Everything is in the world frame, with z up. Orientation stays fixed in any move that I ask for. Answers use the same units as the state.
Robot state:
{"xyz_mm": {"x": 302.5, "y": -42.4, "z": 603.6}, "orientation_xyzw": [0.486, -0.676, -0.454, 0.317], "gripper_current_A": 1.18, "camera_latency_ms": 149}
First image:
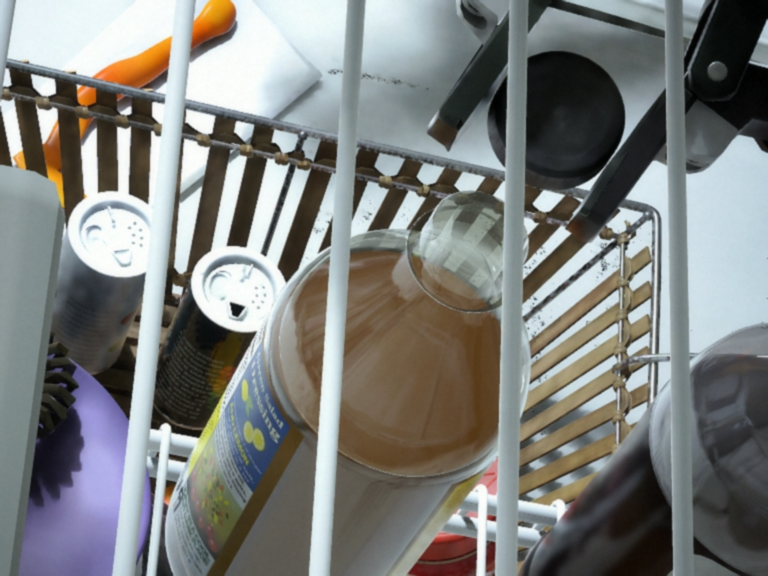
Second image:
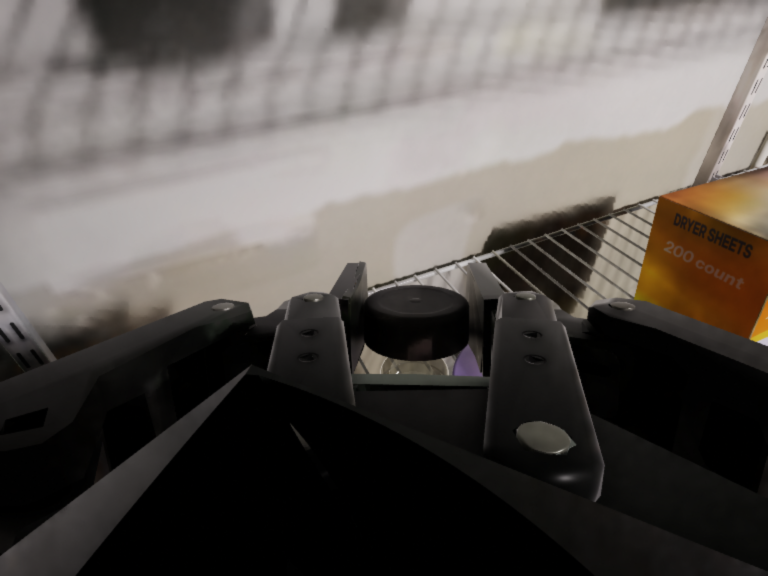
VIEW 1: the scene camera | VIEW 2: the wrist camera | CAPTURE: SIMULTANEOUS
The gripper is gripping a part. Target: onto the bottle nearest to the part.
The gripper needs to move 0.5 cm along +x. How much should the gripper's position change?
{"x": 5.0, "y": 0.0, "z": 0.0}
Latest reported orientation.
[0.486, -0.676, -0.454, 0.317]
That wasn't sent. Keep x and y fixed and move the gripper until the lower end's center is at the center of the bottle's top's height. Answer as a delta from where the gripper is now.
{"x": 0.0, "y": 0.0, "z": -30.8}
